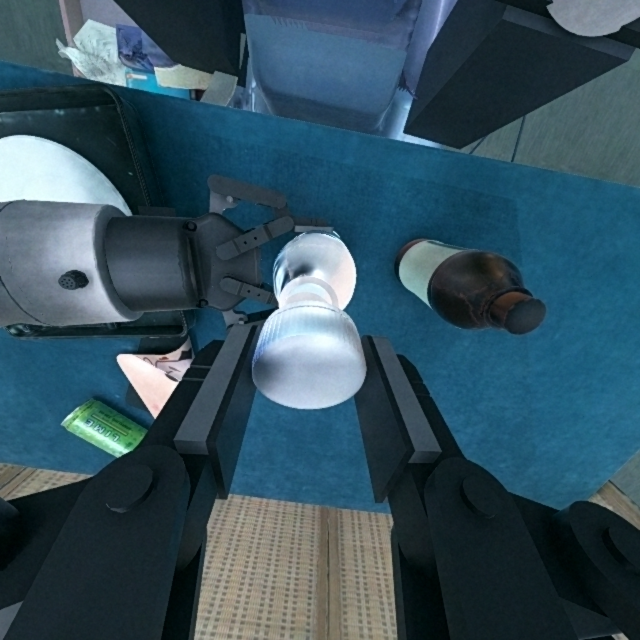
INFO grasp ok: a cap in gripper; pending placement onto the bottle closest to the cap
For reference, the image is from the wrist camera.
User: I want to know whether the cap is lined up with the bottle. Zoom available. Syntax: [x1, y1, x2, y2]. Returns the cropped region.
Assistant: [210, 240, 380, 410]
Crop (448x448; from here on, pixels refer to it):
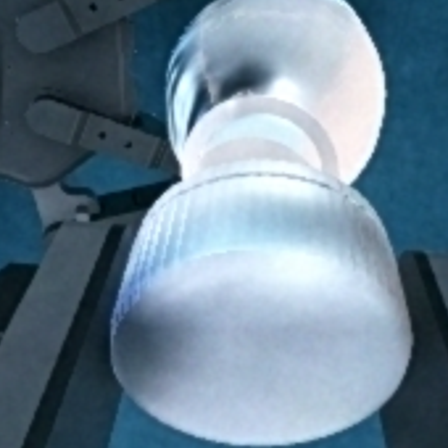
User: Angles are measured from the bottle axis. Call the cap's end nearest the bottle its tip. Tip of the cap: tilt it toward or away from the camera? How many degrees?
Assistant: Away, 15°
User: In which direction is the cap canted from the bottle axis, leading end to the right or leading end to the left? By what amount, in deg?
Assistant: left, 5 degrees
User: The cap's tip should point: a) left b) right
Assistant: b
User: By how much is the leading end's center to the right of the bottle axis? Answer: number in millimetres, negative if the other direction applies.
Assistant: 3.0
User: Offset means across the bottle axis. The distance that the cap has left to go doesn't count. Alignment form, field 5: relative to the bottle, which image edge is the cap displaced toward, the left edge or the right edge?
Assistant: Right edge
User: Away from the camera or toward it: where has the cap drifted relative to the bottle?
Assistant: Toward it
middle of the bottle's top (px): (253, 205)
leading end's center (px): (263, 261)
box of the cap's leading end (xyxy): [137, 157, 388, 341]
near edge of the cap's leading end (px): (287, 158)
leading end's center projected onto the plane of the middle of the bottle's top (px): (275, 177)
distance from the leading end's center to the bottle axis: 6.6 mm
